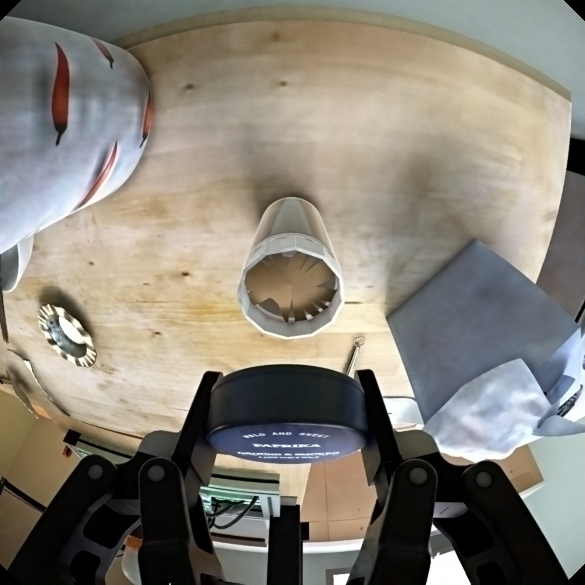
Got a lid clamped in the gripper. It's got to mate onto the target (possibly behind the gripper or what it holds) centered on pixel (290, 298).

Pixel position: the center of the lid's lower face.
(287, 403)
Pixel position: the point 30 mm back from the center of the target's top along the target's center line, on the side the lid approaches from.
(289, 347)
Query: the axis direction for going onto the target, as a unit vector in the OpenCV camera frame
[0.01, -0.52, 0.85]
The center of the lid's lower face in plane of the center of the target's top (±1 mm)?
no
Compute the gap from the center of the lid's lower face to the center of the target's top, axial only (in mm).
41.4 mm
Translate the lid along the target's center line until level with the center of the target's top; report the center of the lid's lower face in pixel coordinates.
(289, 328)
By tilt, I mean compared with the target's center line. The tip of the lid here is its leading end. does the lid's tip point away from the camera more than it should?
no
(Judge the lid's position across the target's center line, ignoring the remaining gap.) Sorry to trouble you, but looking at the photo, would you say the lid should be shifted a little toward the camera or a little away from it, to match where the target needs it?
toward
